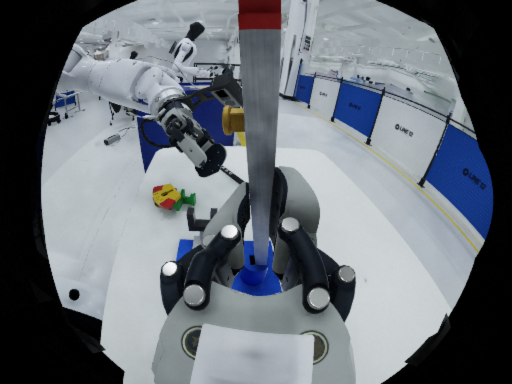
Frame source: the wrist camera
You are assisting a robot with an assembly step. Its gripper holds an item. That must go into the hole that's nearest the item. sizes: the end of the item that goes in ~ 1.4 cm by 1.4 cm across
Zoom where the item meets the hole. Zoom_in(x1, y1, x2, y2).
zoom_in(220, 200, 320, 300)
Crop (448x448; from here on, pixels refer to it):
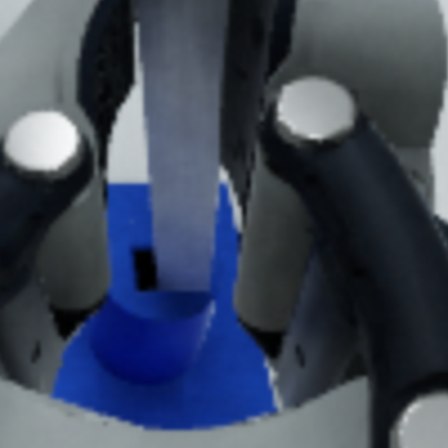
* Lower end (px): (184, 267)
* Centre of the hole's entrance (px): (160, 267)
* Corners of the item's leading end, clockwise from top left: (160, 243), (210, 245), (209, 292), (158, 290)
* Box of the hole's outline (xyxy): [131, 245, 190, 290]
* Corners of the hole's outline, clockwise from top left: (131, 246), (183, 245), (190, 288), (136, 290)
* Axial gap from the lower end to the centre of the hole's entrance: 4.4 mm
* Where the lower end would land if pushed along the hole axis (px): (182, 276)

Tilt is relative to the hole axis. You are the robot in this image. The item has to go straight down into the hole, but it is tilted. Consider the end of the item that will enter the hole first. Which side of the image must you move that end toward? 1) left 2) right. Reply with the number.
1

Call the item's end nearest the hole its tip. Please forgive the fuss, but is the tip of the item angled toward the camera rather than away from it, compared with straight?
No

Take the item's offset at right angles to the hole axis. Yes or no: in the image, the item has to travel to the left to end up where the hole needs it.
Yes

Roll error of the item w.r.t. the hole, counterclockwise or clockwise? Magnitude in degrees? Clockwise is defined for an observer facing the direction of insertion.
Clockwise, 8 degrees
